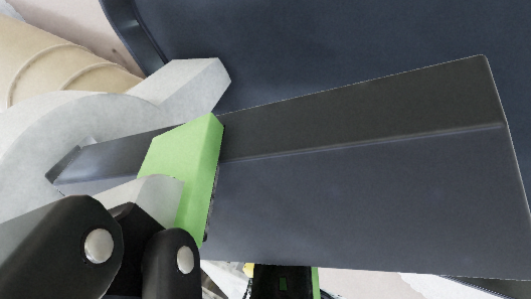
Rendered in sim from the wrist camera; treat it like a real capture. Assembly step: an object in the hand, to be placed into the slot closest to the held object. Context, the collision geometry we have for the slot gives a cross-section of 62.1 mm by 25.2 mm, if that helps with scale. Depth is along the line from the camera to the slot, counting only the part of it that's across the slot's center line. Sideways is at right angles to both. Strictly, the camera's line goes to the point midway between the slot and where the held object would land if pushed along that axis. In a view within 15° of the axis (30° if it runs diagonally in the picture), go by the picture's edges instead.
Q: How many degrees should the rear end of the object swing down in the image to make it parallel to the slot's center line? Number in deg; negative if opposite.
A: +15.1
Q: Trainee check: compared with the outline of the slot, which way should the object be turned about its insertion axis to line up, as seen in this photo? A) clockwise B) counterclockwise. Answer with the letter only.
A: A
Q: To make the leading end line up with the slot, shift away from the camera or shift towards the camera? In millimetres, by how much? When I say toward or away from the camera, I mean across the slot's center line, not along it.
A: 3 mm away
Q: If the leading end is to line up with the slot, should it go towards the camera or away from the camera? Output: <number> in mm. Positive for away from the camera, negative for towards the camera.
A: +3
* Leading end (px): (115, 203)
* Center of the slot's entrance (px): (108, 197)
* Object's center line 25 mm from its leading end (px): (151, 200)
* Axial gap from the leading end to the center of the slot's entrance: 11 mm
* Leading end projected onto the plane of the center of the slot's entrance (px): (103, 197)
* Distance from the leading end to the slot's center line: 3 mm
